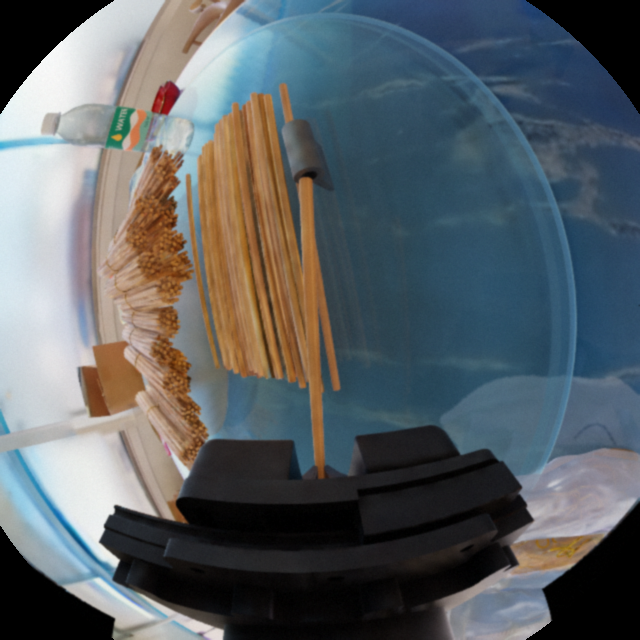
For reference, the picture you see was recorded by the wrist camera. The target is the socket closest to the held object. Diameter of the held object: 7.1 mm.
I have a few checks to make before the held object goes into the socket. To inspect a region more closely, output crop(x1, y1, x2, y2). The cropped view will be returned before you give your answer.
crop(260, 150, 360, 250)
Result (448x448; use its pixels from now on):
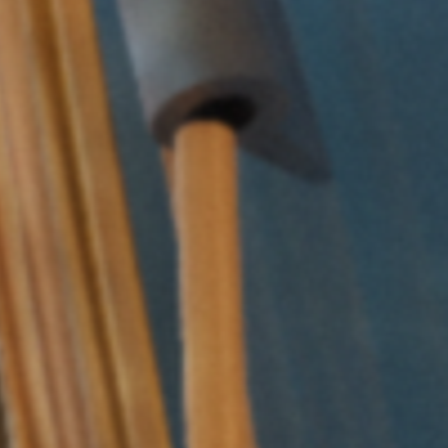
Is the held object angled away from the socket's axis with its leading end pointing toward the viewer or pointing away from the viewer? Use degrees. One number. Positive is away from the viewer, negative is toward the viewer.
-5
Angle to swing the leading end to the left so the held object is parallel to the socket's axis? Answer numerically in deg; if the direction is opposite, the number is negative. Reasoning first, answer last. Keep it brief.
Leading end at (204, 132)
30 mm back along its center line: (214, 361)
If it were straight, that would be at (260, 346)
The difference has a component of 49.0 px to the left
At about 8.69 px/mm, that's 49.0 / 8.69 = 5.6 mm
Its rear end leans asin(5.6 / 30) = 11° that way, so its leading end points to the right
Answer: 11
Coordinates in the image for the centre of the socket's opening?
(221, 117)
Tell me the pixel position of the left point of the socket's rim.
(184, 126)
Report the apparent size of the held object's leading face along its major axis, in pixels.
58 px
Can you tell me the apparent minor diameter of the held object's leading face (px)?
24 px
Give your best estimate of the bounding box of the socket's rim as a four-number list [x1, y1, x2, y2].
[184, 95, 257, 137]
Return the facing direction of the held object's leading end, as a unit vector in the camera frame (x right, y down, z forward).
[-0.05, -1.00, -0.08]
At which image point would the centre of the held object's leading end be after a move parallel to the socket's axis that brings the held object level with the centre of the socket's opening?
(199, 111)
